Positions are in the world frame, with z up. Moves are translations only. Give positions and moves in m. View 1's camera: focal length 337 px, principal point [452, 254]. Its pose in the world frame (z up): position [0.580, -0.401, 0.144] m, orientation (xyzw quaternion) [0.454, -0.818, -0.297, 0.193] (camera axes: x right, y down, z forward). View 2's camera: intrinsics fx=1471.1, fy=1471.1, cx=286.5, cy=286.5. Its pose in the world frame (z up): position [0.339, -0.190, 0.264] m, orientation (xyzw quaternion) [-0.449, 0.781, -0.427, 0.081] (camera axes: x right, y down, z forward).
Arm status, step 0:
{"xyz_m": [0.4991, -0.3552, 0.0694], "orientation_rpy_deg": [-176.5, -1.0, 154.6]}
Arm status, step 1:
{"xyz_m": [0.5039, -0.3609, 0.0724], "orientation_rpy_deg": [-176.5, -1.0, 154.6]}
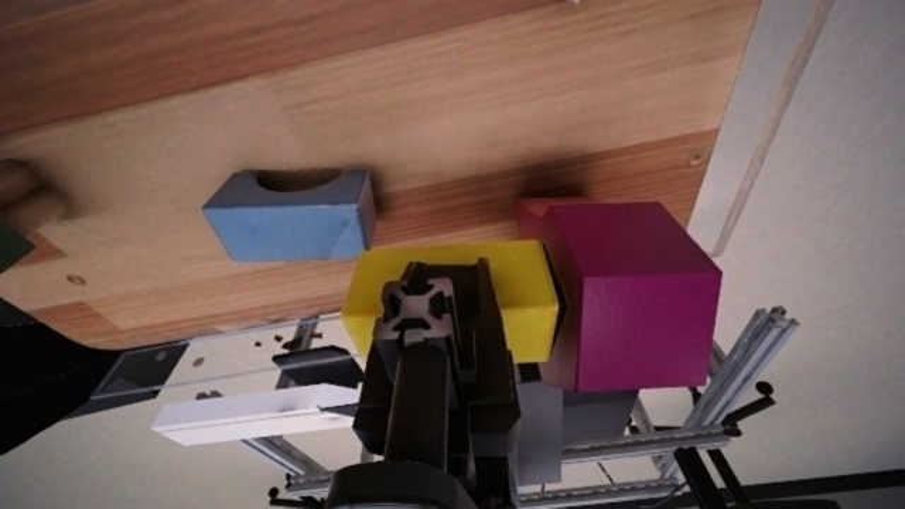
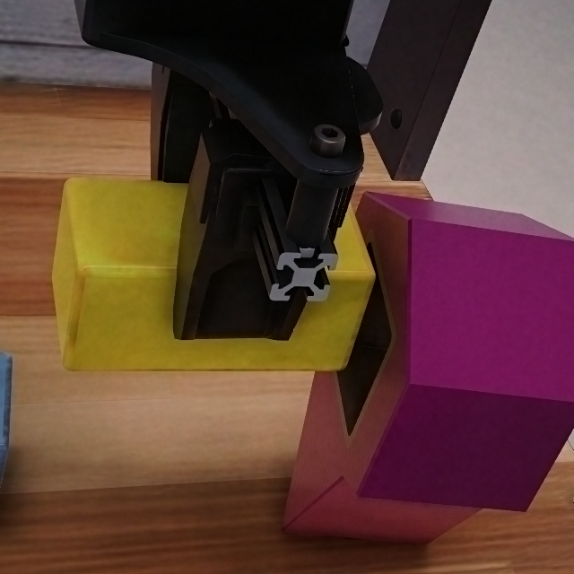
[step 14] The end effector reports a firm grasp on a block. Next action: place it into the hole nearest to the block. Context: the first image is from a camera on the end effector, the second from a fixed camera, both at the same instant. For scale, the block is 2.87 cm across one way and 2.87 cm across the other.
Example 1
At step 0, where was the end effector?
[0.4991, -0.3552, 0.0694]
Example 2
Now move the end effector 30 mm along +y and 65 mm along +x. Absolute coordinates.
[0.5689, -0.3309, 0.0724]
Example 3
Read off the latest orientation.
[-176.5, -1.0, 154.6]
